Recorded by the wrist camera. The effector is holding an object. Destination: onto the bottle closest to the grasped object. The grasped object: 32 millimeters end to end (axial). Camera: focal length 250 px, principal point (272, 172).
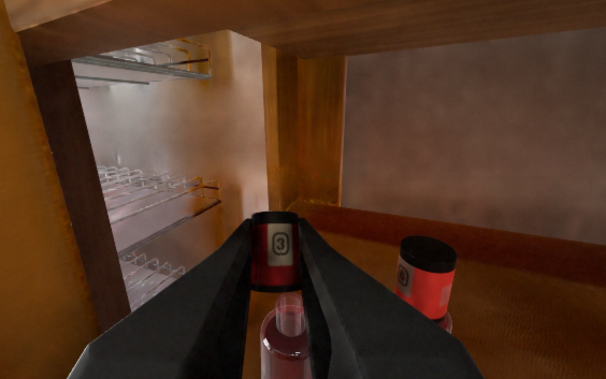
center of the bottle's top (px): (290, 303)
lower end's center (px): (276, 288)
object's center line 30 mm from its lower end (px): (275, 217)
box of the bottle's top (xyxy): [275, 292, 305, 315]
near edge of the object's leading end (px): (275, 292)
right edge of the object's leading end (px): (301, 288)
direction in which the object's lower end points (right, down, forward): [0.01, 0.96, -0.29]
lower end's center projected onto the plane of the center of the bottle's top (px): (276, 304)
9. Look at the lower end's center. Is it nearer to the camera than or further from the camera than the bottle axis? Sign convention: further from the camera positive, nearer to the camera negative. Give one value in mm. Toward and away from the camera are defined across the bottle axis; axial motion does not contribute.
-0.4
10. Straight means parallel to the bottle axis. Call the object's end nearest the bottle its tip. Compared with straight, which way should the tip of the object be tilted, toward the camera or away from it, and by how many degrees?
Away from the camera, 33°
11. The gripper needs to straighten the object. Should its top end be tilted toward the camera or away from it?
toward
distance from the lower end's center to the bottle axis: 6.2 mm
